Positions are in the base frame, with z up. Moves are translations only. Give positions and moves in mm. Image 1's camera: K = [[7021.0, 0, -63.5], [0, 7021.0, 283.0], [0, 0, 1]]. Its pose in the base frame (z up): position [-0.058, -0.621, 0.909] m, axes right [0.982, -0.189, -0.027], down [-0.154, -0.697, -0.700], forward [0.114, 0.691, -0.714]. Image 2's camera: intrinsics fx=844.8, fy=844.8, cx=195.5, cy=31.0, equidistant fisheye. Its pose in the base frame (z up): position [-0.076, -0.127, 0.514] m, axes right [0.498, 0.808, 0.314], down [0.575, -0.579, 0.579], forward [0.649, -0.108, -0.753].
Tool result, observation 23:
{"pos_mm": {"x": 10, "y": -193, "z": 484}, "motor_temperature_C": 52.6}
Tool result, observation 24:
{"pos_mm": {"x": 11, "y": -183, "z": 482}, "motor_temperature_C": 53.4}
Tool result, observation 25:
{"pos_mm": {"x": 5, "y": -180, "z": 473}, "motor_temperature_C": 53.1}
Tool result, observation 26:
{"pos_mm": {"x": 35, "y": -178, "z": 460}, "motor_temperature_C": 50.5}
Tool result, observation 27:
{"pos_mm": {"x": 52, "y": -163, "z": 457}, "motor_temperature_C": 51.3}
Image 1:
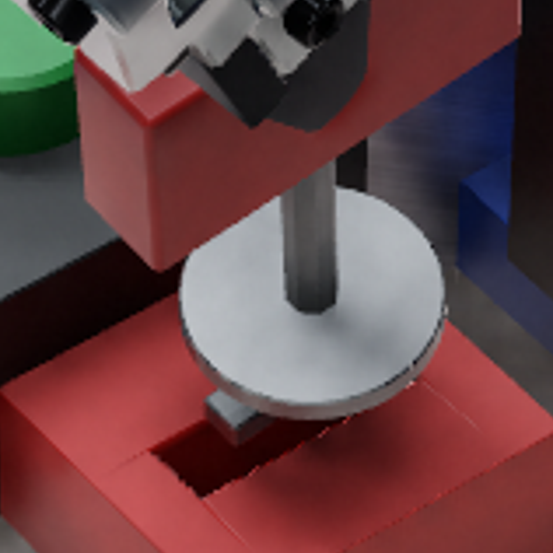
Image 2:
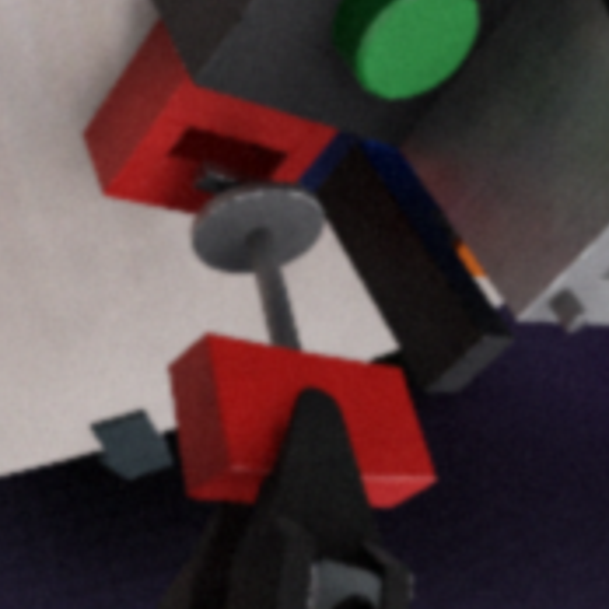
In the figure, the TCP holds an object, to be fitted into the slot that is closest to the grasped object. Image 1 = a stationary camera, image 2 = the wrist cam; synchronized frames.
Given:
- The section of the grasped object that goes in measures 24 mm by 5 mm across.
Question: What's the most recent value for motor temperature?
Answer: 51.3 C
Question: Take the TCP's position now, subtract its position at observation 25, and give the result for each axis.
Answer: {"x": 47, "y": 17, "z": -16}
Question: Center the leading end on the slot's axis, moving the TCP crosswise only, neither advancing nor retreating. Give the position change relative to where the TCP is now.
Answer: {"x": -3, "y": 0, "z": 0}
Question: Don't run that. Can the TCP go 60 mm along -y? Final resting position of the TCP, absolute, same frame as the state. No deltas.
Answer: {"x": 52, "y": -223, "z": 457}
